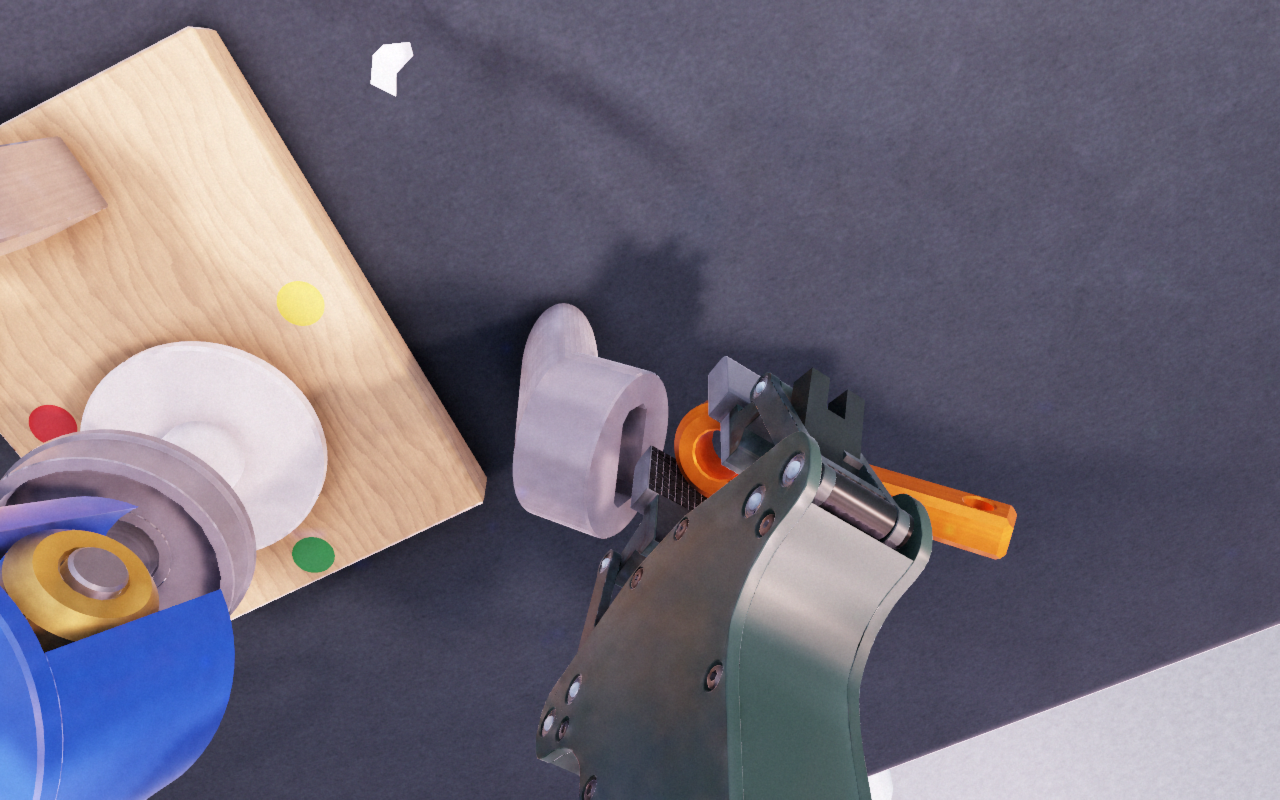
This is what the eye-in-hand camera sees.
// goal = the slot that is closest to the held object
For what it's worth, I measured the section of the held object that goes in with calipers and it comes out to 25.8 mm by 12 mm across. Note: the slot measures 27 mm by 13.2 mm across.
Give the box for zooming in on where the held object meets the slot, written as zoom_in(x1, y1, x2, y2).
zoom_in(530, 260, 1070, 800)
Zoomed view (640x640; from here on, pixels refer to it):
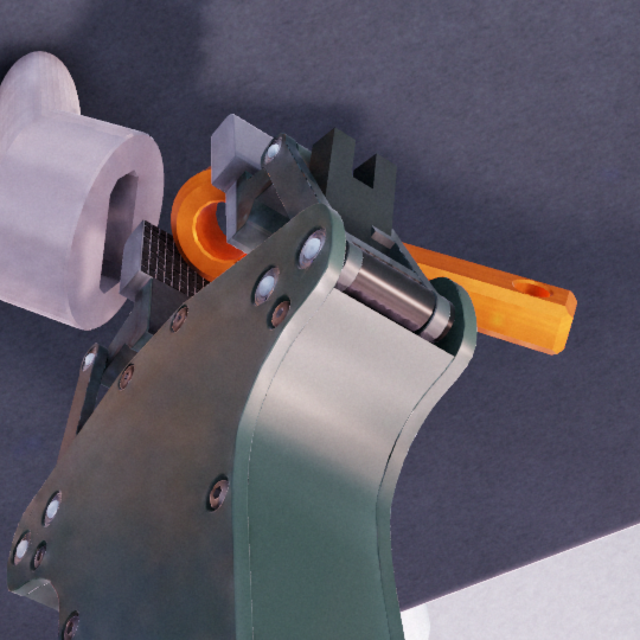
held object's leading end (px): (178, 207)
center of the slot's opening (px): (119, 232)
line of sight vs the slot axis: 67°
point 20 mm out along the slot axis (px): (203, 259)
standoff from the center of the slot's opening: 9.8 mm
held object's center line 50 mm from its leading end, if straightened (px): (406, 276)
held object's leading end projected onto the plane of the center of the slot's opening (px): (138, 195)
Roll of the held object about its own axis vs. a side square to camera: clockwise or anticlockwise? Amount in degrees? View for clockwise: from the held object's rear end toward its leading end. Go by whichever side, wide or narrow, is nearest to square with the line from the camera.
anticlockwise, 22°
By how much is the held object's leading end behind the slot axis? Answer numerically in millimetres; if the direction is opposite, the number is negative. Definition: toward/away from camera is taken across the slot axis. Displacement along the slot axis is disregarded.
4.3
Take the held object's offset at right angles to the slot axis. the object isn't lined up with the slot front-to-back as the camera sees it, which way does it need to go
forward, toward the camera
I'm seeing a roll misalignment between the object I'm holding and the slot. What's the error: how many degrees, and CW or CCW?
2° CW
